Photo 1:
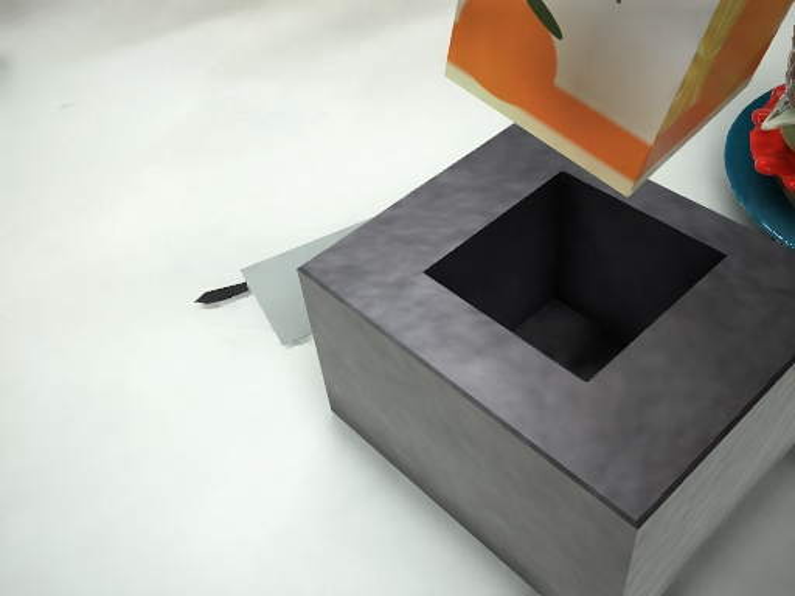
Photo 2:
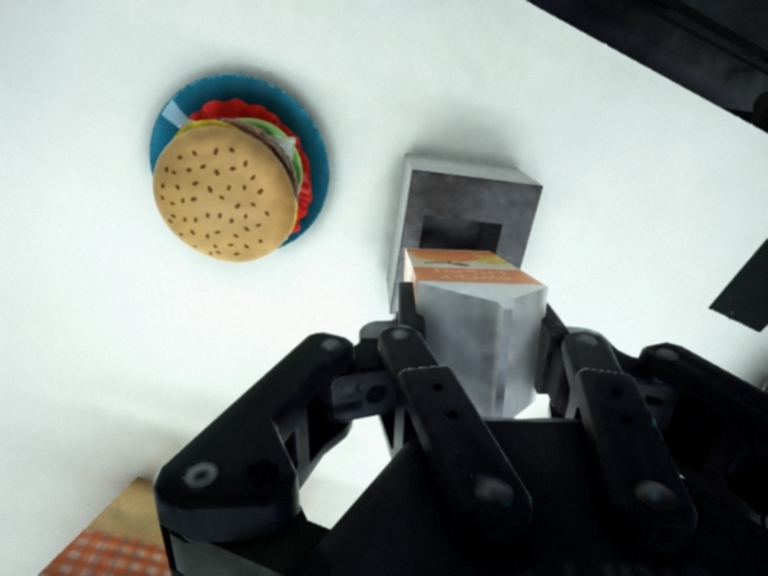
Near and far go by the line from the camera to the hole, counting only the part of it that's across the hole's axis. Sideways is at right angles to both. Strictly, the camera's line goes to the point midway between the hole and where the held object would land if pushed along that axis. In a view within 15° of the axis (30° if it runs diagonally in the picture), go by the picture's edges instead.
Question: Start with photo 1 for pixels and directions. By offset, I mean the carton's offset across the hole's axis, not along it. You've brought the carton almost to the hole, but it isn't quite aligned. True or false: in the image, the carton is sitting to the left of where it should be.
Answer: False
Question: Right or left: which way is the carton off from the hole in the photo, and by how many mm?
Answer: Right, 1.7 mm
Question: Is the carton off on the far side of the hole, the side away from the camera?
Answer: Yes
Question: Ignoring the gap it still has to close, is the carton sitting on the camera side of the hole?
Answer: No
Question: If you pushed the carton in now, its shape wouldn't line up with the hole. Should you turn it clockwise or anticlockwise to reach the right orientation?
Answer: Turn it clockwise.
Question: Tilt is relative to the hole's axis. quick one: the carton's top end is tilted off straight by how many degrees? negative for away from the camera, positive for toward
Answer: +4.9°
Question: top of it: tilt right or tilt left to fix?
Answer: left
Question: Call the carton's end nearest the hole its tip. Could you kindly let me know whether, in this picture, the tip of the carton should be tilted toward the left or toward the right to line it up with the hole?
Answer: The tip should be tilted toward the right.
